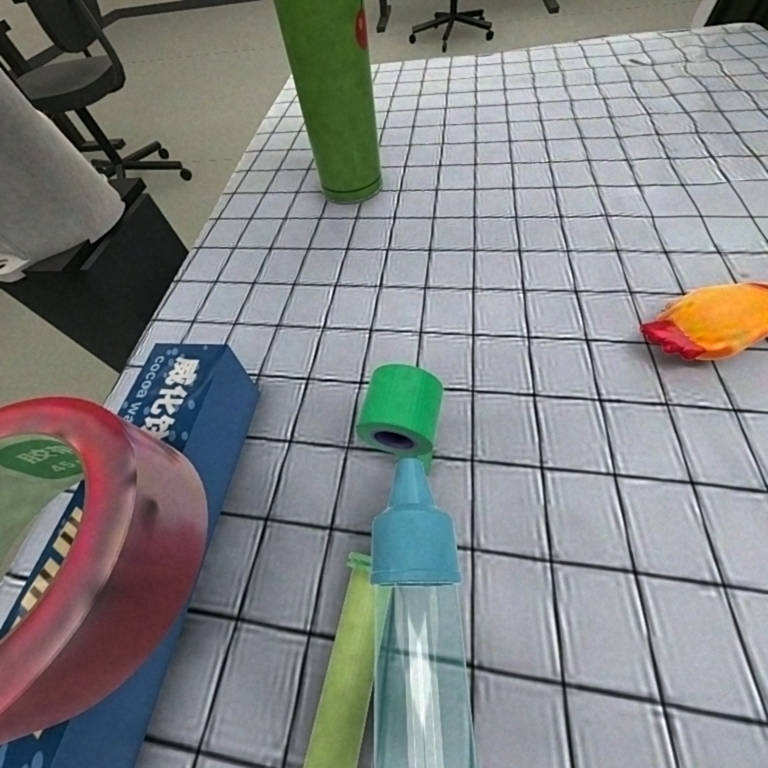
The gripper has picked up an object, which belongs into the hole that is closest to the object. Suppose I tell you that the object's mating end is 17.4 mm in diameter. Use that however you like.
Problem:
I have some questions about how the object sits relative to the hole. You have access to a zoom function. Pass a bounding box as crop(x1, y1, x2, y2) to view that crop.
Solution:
crop(340, 410, 520, 590)
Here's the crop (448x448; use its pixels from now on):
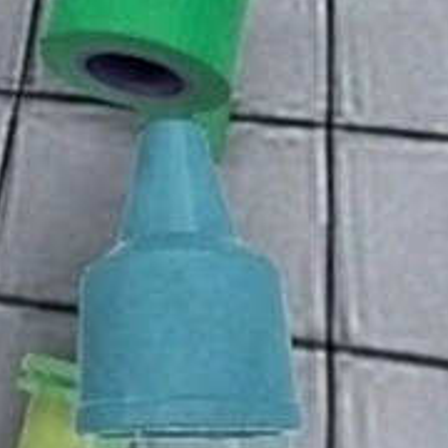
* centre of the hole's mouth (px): [133, 75]
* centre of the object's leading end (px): [172, 128]
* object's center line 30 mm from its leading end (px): [181, 306]
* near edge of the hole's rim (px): [136, 56]
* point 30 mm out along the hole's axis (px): [96, 232]
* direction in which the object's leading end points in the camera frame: [-0.01, -0.84, 0.54]

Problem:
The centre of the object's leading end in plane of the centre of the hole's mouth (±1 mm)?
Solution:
no
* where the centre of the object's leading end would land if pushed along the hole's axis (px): [183, 77]
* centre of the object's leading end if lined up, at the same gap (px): [121, 124]

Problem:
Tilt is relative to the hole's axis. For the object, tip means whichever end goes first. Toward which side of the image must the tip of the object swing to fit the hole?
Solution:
Right

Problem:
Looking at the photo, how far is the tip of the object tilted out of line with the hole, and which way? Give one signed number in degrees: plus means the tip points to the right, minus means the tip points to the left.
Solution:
-14°

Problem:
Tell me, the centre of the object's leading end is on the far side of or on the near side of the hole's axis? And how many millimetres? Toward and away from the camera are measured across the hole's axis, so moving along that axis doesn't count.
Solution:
near side, 5.2 mm

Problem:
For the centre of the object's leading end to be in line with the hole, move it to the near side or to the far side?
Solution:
far side
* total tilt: 14°
